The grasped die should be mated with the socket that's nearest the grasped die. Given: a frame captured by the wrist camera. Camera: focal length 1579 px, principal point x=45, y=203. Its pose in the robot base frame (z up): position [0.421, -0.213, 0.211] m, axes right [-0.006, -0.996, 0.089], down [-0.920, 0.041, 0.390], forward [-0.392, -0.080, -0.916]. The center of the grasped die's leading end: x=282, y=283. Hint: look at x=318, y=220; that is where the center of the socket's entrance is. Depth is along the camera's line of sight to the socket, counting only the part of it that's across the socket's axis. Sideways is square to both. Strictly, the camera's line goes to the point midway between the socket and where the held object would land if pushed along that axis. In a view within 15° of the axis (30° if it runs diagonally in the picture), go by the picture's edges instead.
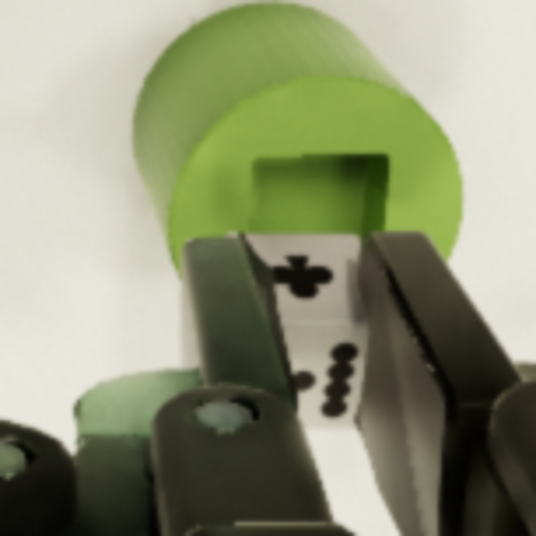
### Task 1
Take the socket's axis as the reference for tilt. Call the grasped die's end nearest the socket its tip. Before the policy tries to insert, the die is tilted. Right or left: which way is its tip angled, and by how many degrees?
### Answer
Right, 11 degrees

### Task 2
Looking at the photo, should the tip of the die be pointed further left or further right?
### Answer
It should be pointed further left.

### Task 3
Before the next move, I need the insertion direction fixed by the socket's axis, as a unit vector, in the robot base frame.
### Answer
[0.00, 0.00, -1.00]

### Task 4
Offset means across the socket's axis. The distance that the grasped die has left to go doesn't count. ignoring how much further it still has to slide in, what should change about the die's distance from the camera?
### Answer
make it farther

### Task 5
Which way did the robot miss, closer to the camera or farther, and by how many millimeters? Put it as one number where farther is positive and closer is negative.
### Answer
-4 mm

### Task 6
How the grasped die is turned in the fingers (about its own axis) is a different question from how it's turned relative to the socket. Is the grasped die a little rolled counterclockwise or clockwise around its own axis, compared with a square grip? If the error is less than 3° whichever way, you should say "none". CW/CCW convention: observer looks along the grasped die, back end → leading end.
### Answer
none

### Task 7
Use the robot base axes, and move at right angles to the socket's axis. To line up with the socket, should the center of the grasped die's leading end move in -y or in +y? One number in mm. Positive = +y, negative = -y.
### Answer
-9

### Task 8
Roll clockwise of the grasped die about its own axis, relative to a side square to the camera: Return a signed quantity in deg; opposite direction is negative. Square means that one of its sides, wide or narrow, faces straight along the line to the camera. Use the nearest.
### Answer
+15

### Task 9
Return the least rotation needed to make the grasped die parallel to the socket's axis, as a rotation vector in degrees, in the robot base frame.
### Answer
[4, 15, 0]

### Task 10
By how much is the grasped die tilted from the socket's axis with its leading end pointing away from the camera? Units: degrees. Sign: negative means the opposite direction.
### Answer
-11
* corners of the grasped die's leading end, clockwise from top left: x=220, y=229, x=360, y=229, x=341, y=335, x=208, y=335
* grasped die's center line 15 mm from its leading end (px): x=302, y=376
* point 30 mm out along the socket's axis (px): x=387, y=332
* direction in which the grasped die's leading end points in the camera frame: [-0.02, -0.62, 0.79]
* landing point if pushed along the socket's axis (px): x=250, y=222
